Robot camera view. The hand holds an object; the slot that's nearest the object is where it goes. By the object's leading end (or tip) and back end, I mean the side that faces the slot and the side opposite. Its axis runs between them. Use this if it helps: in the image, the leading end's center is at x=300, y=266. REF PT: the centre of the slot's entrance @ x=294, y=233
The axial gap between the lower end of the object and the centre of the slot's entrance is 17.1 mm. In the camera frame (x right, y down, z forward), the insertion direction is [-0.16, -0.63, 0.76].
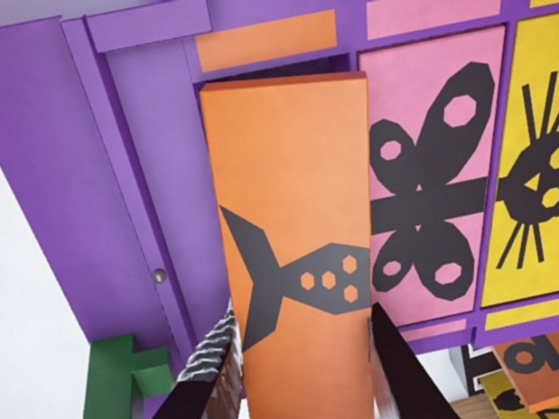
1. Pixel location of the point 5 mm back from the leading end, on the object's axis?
x=299, y=277
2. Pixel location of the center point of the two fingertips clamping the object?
x=303, y=314
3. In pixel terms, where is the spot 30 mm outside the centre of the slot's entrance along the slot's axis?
x=318, y=310
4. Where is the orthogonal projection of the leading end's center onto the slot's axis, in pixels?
x=307, y=274
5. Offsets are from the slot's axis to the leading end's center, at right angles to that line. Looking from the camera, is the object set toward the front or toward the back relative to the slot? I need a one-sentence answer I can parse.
It is set toward the front.
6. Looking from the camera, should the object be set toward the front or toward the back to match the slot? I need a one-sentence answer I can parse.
It should be set toward the back.
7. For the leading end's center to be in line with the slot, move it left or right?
Right
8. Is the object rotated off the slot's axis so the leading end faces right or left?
Right
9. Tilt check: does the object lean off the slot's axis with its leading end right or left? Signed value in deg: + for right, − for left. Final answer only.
11
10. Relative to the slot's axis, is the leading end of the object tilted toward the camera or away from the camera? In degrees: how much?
Away, 13°
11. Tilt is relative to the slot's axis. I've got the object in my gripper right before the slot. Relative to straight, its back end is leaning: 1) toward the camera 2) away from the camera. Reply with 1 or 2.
1
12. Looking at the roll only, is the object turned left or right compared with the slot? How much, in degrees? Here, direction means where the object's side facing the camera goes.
Right, 3°
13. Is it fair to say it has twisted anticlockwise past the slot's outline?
No
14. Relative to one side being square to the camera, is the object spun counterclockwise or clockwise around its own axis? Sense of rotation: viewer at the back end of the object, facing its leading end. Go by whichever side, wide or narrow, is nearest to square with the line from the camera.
Counterclockwise
